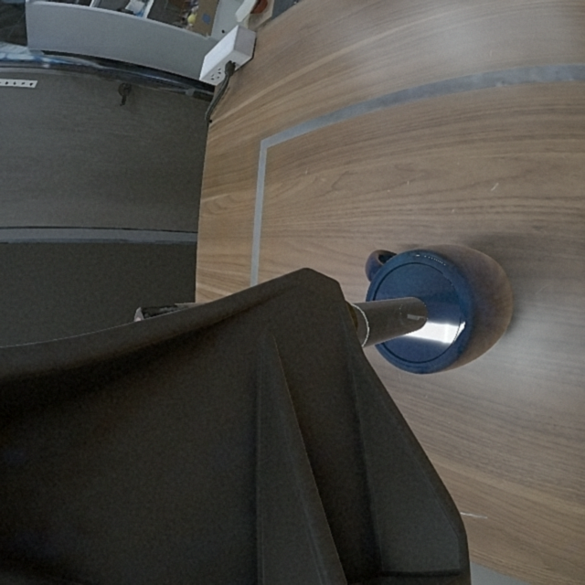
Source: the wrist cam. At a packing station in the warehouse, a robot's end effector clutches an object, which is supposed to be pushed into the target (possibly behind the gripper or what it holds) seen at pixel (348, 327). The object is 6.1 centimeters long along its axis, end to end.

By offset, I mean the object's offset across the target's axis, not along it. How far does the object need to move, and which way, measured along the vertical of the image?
2 mm toward the bottom
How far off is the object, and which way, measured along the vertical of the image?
2 mm toward the top
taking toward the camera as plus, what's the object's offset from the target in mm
+11 mm
